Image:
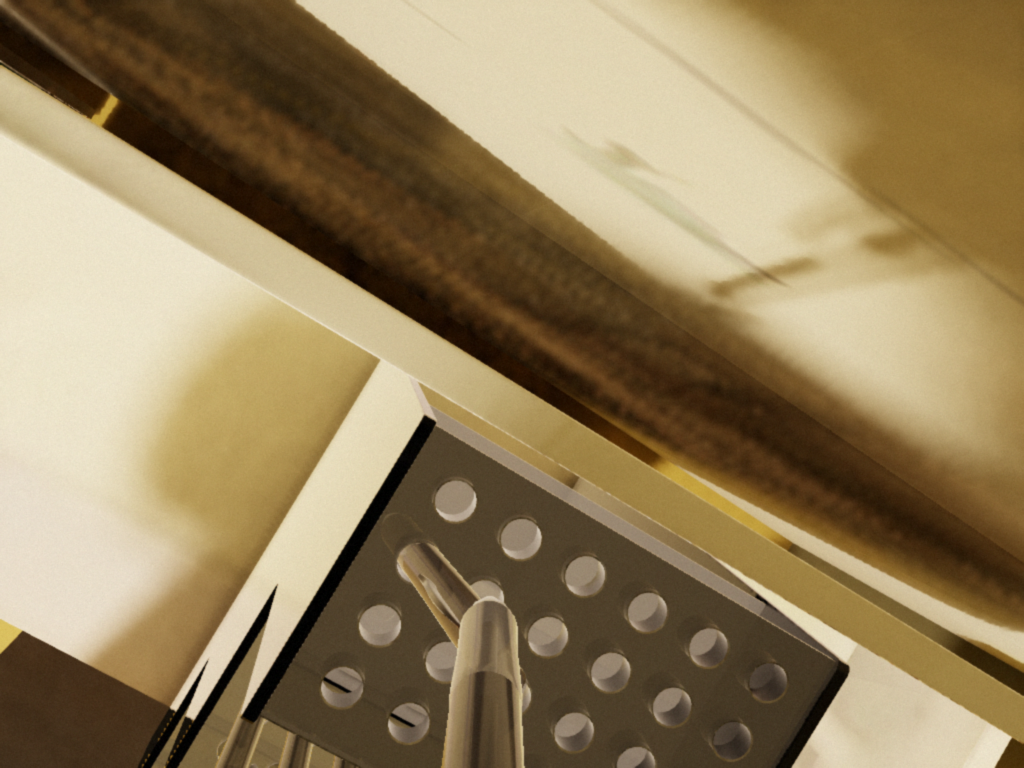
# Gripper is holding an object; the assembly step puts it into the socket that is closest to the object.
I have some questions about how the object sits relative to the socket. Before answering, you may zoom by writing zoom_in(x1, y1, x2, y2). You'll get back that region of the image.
zoom_in(350, 420, 590, 660)
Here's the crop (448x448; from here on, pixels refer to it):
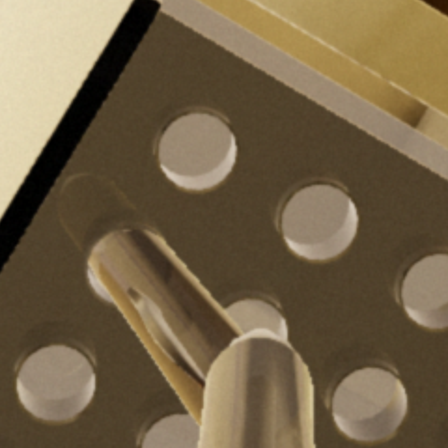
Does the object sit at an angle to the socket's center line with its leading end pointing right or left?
right
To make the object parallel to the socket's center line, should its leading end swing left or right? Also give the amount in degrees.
8 degrees left
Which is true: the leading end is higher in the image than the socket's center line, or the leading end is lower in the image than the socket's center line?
lower
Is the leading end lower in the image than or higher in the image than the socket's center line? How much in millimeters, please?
6.7 mm lower
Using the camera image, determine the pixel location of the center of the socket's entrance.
[197, 151]
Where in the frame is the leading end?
[260, 343]
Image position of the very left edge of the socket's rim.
[158, 152]
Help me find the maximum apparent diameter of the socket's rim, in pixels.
78
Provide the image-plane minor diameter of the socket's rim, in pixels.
75
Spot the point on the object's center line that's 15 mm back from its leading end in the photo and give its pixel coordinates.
[259, 384]
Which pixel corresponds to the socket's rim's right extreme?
[236, 150]
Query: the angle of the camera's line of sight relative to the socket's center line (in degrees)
12
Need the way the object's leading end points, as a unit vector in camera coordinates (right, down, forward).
[-0.01, -0.07, 1.00]
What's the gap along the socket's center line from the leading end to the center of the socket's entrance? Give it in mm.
Can't tell exactly from nearly end-on: probably 47 to 76 mm. A side view would settle it.
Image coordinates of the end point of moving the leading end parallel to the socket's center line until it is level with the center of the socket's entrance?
[197, 199]
